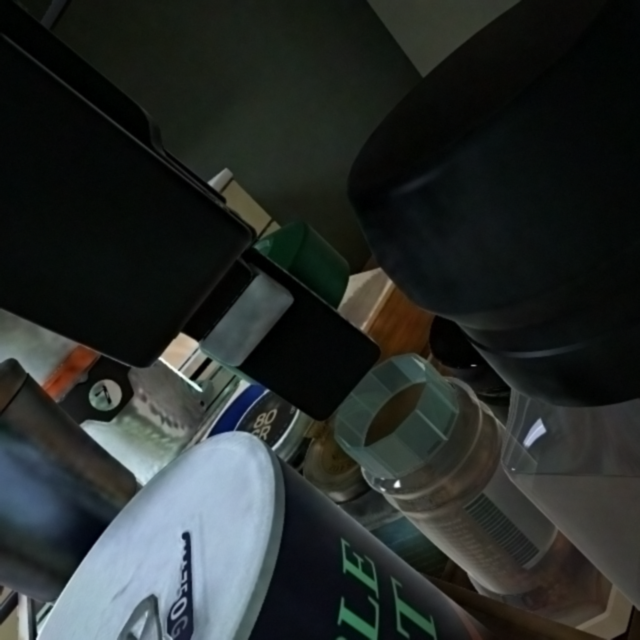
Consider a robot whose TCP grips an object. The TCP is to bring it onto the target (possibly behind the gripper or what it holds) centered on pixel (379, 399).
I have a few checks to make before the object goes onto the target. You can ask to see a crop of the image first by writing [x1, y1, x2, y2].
[210, 130, 520, 440]
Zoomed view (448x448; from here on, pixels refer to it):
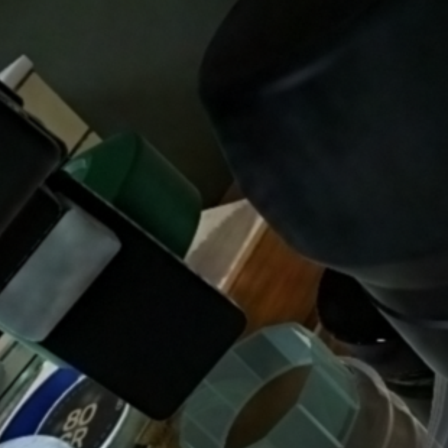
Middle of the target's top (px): (245, 390)
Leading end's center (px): (123, 274)
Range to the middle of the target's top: 15.9 cm
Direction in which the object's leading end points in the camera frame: [0.72, 0.58, 0.37]

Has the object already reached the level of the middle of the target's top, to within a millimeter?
No
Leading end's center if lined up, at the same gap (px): (123, 272)
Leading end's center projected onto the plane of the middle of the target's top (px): (245, 391)

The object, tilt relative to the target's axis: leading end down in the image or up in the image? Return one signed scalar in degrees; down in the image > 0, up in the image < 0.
-5
